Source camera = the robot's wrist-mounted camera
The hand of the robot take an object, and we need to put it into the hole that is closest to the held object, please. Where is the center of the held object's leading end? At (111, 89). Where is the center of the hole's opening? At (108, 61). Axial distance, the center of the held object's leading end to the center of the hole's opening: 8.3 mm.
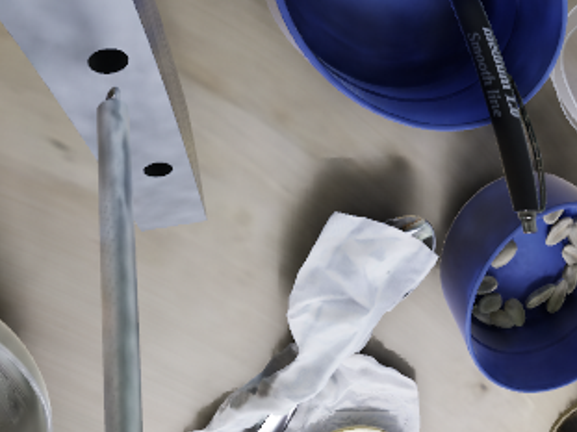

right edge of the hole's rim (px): (128, 59)
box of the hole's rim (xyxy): [87, 48, 128, 73]
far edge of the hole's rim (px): (109, 73)
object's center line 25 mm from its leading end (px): (115, 192)
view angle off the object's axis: 48°
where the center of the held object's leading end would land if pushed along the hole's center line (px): (108, 61)
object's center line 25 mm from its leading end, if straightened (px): (124, 193)
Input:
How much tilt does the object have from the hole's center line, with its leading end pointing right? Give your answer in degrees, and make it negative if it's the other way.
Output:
+3
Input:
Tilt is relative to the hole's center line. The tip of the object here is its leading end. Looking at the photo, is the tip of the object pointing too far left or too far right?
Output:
It's pointing too far right.
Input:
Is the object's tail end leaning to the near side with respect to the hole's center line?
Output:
yes
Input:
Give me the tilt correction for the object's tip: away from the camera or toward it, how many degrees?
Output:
Toward the camera, 2°
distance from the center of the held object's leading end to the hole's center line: 0 mm
